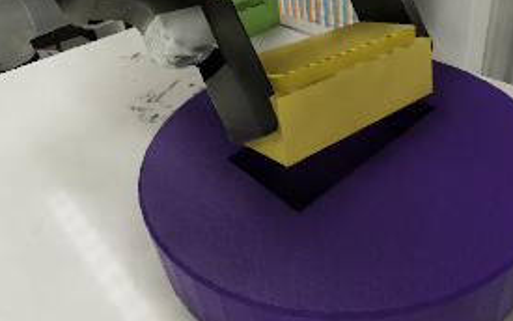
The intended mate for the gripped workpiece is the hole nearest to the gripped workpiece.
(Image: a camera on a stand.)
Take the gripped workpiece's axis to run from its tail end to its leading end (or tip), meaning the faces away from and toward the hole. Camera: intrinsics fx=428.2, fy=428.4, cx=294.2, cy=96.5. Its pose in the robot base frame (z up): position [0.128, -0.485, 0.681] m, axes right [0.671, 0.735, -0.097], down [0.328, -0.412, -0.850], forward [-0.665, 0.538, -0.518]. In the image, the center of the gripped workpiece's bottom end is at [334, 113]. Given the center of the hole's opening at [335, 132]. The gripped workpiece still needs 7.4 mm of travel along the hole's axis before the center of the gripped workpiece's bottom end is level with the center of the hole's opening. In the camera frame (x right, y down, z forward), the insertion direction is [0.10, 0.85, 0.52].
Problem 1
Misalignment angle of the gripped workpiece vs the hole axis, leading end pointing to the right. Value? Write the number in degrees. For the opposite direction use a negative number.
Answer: 3

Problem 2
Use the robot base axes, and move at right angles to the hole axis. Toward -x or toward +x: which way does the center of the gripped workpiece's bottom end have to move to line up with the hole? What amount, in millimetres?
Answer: 0 mm

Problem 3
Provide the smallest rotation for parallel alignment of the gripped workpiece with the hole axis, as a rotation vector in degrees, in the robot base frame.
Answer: [6, 10, 0]

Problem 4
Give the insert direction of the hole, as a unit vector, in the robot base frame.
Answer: [0.00, 0.00, -1.00]

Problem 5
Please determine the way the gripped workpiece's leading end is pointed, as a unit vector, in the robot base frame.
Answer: [0.17, -0.10, -0.98]

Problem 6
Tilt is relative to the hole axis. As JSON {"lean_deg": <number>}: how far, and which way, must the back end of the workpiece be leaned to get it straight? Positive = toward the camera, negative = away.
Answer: {"lean_deg": 11}

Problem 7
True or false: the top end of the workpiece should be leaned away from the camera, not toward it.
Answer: False

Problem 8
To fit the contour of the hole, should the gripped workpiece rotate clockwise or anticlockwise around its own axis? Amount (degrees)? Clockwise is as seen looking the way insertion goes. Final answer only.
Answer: 3° anticlockwise

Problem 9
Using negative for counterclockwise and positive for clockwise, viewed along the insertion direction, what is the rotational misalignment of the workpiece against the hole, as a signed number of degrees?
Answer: +3°

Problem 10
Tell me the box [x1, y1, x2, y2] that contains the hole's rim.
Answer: [226, 78, 436, 212]

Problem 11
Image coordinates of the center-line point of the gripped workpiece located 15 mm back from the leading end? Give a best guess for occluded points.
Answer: [329, 70]

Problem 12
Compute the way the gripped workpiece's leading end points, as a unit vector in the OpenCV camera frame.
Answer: [0.14, 0.93, 0.34]

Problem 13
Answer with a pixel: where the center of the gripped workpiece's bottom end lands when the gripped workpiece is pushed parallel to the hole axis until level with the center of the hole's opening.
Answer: [335, 131]

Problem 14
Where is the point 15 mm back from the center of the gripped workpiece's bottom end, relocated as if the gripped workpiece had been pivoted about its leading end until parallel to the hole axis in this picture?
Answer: [331, 73]

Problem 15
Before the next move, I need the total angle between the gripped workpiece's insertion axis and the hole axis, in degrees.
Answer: 11
